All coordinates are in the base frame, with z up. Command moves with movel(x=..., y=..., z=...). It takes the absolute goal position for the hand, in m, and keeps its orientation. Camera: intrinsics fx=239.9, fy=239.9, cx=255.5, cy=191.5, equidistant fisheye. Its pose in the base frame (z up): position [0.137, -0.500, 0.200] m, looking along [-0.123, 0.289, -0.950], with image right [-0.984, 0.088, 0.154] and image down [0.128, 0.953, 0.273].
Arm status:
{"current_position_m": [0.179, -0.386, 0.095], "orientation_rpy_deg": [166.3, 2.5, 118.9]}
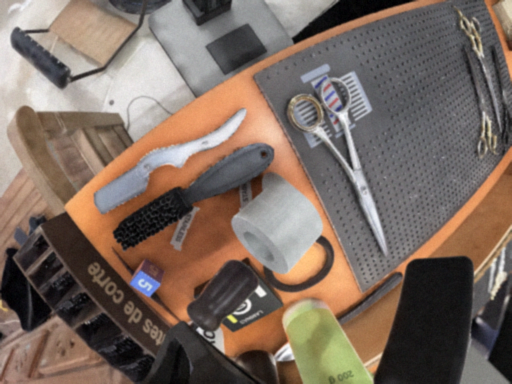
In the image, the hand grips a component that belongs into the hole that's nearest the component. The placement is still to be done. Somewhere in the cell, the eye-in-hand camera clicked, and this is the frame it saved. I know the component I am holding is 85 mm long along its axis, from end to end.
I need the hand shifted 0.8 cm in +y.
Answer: movel(x=0.179, y=-0.378, z=0.095)

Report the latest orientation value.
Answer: [166.3, 2.5, 118.9]
